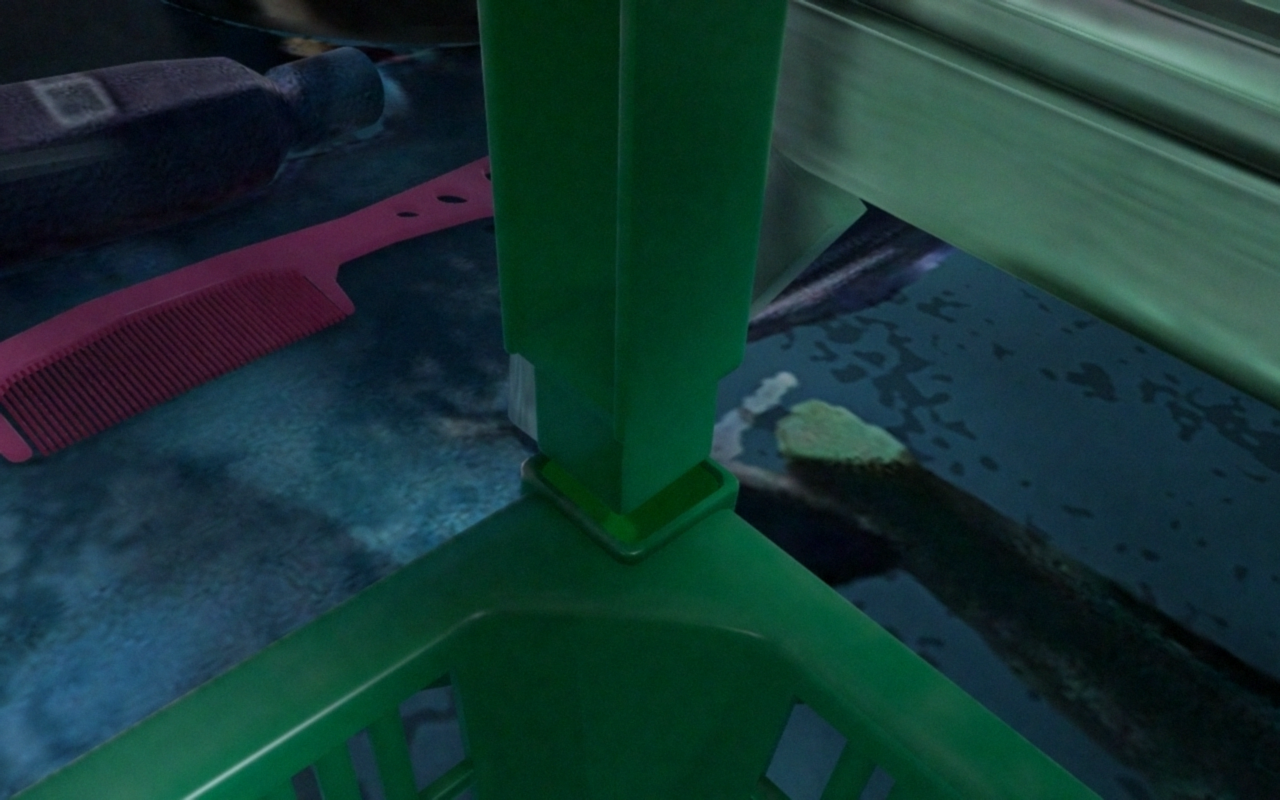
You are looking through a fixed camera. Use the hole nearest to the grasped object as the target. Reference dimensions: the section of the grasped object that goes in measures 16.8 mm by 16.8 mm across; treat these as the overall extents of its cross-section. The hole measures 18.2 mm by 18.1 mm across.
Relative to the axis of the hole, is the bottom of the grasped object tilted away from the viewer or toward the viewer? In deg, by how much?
away, 4.6°
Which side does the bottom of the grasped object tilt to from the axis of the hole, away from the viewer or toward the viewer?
away
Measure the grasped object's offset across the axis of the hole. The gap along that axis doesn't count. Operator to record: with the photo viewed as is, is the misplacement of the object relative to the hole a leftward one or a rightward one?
Leftward
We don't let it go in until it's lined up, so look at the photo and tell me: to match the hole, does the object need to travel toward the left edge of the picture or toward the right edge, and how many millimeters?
Toward the right edge, 1.3 mm
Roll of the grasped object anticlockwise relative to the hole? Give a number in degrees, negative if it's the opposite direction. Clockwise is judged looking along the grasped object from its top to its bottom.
-0.8
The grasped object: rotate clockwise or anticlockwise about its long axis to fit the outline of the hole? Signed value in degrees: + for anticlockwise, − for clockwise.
0.8
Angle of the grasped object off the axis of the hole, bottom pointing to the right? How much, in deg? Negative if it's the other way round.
4.0
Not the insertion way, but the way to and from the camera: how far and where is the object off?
1.9 mm too far from the camera
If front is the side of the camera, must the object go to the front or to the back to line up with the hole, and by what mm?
To the front, 1.9 mm.
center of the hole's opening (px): (631, 472)
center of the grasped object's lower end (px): (624, 453)
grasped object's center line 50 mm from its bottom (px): (633, 110)
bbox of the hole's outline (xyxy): [532, 407, 729, 546]
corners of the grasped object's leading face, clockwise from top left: (533, 449), (627, 389), (715, 456), (620, 524)
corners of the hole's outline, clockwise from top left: (532, 464), (633, 407), (729, 480), (629, 546)
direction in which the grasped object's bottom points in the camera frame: [-0.03, 0.71, 0.70]
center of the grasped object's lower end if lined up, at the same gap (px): (632, 464)
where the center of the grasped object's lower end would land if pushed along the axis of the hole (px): (623, 461)
